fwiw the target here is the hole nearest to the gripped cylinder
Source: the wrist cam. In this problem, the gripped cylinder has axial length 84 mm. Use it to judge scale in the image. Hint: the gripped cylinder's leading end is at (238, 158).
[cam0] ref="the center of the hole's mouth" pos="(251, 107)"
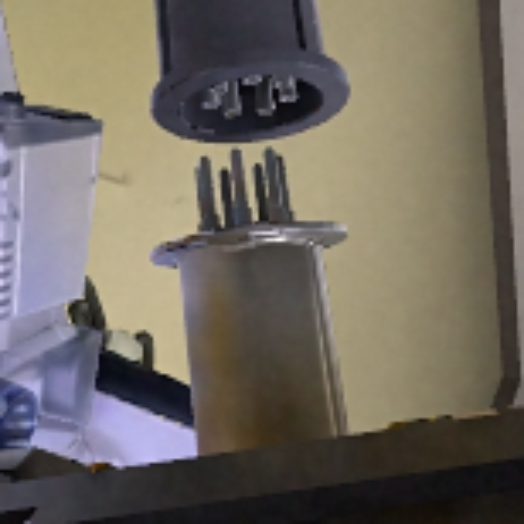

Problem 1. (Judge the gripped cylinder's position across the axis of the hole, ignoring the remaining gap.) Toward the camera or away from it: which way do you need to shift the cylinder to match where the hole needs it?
Toward

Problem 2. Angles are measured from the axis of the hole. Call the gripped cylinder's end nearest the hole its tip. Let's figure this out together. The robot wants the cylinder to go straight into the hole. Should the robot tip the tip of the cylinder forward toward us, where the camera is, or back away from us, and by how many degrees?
Back away from us, 6 degrees.

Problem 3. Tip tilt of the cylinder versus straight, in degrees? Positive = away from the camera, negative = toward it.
-6°

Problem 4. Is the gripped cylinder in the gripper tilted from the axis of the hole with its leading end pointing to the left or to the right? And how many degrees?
left, 1 degree

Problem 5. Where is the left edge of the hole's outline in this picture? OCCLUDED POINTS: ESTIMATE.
(180, 114)

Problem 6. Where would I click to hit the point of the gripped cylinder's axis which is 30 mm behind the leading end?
(263, 366)

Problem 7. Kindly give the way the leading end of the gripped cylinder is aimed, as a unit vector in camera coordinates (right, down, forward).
[-0.12, -0.94, 0.33]

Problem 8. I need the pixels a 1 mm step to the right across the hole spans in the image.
6.7

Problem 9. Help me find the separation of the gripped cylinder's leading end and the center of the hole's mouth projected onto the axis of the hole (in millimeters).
6.5 mm

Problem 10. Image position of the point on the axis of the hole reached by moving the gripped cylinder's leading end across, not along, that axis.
(255, 147)

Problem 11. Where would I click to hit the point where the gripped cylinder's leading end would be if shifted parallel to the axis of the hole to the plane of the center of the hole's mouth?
(234, 118)
